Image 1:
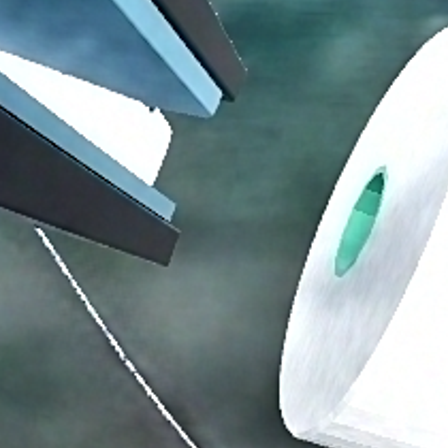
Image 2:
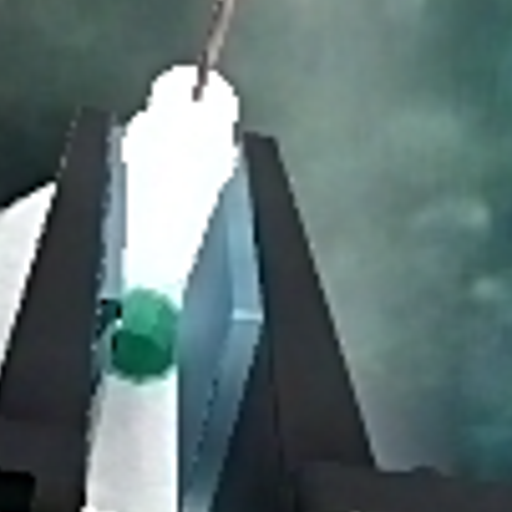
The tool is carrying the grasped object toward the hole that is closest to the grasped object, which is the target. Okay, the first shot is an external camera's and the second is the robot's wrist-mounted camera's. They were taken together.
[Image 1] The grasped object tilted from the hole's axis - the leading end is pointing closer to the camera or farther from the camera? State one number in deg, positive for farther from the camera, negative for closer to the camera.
-1
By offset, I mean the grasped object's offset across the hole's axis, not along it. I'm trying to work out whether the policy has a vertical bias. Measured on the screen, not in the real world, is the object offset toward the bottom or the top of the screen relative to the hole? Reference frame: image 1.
Bottom
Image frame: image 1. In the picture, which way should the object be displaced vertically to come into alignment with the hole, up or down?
Up
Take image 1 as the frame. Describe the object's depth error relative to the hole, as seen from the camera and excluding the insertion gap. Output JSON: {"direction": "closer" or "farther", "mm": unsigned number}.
{"direction": "closer", "mm": 2}
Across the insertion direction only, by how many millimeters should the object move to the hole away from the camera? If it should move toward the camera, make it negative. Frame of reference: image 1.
+2 mm
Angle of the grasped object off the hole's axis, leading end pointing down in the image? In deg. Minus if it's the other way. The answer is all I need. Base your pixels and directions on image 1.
-1
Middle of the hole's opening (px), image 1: x=359, y=220
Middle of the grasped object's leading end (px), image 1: x=158, y=161
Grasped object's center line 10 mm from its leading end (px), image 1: x=85, y=134
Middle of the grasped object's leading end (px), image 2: x=148, y=254
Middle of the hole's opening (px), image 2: x=140, y=334
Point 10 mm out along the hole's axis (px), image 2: x=151, y=305
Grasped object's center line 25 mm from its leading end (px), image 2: x=180, y=149
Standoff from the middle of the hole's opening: 27 mm
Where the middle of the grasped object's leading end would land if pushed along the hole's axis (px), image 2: x=119, y=339
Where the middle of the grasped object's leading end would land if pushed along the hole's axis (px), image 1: x=355, y=240
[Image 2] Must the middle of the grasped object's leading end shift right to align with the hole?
Yes
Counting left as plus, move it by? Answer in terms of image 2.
-3 mm
